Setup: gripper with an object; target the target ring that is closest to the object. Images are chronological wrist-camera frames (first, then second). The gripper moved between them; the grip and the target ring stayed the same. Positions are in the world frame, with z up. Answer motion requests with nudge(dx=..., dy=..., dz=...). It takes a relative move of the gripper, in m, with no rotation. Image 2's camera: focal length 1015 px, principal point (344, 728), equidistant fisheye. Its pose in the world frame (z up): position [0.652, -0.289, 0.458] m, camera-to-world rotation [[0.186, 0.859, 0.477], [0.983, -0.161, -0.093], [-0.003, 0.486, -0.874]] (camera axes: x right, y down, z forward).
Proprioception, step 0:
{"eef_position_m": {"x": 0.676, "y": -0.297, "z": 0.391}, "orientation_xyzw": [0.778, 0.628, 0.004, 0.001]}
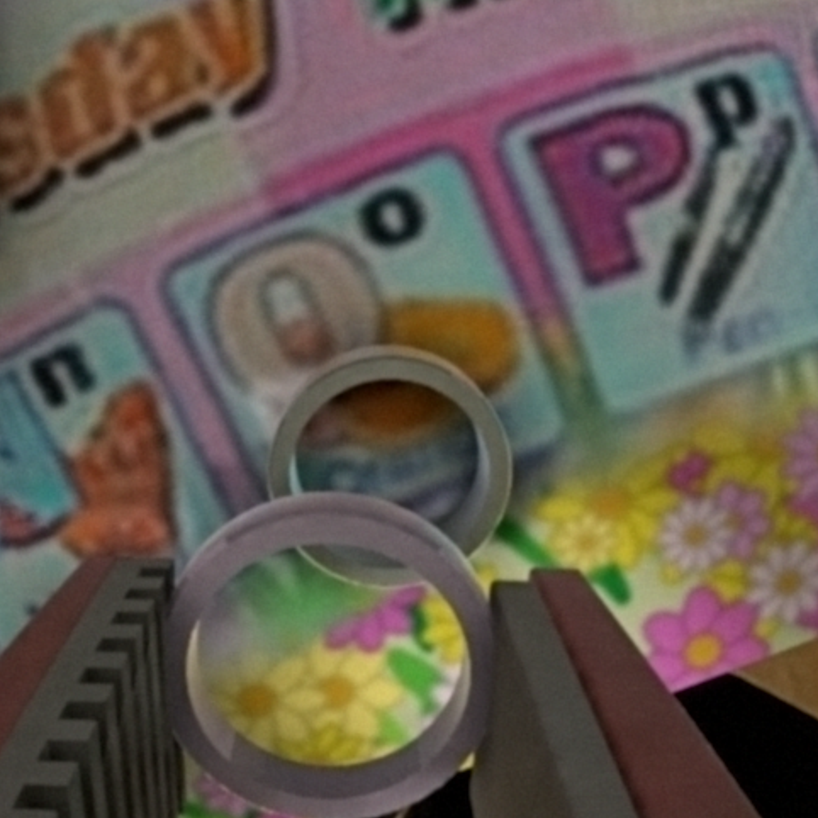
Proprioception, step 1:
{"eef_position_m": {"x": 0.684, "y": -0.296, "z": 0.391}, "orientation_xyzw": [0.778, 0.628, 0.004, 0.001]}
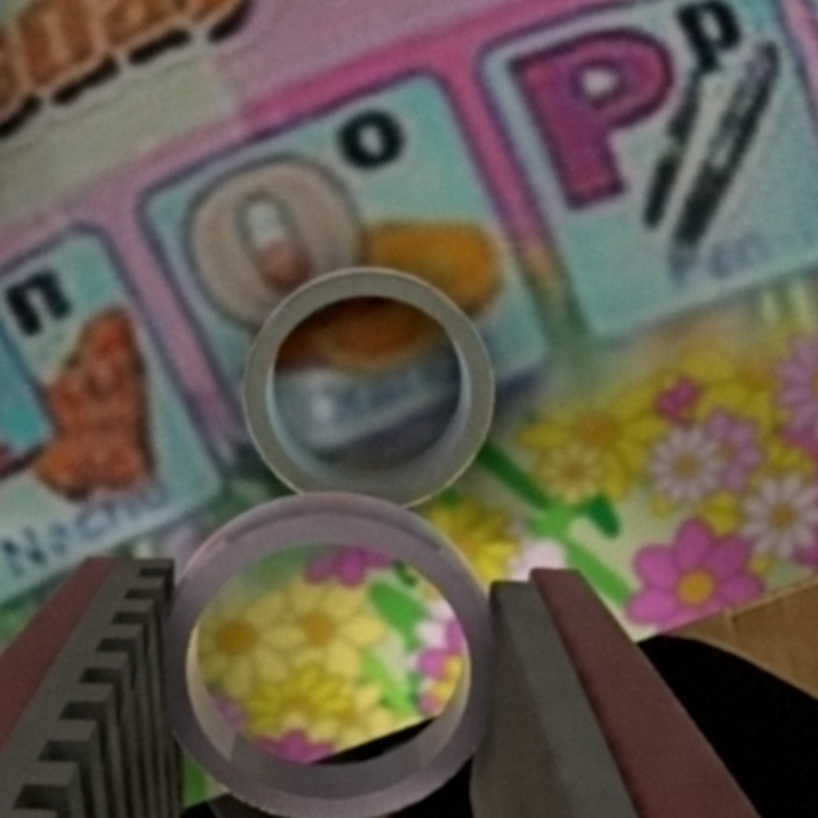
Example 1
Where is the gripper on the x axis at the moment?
0.684

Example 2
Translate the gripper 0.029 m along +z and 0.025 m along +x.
nudge(dx=0.025, dy=0.000, dz=0.029)

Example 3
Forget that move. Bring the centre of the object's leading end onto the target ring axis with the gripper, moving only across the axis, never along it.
nudge(dx=-0.012, dy=0.006, dz=0.000)
